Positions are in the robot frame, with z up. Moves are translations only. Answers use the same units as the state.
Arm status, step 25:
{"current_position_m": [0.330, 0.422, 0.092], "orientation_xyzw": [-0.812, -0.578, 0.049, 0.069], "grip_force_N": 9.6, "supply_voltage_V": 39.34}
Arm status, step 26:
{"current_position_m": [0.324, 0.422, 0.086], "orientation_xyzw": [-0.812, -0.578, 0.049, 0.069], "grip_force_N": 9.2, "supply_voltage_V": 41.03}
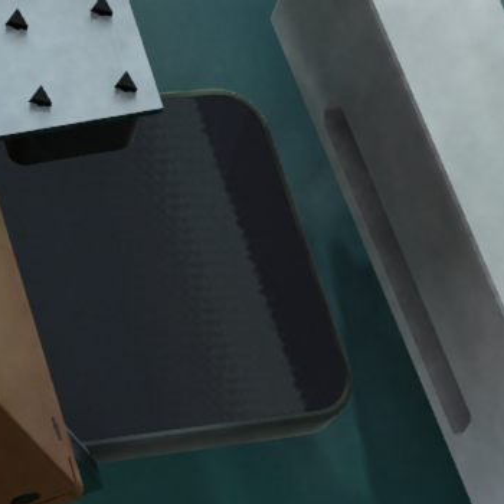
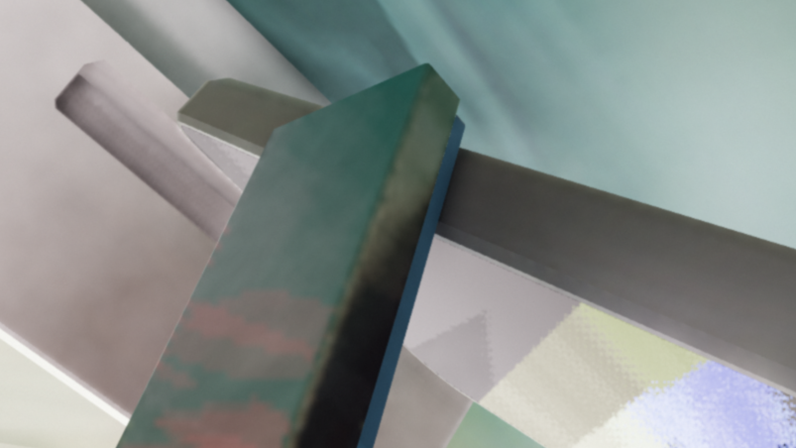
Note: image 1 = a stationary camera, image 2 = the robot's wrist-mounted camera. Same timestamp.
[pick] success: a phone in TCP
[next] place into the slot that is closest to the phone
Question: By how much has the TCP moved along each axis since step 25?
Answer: [-0.006, 0.000, -0.006]
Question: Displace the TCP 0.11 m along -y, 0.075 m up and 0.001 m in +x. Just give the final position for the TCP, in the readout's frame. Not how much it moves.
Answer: [0.325, 0.312, 0.161]
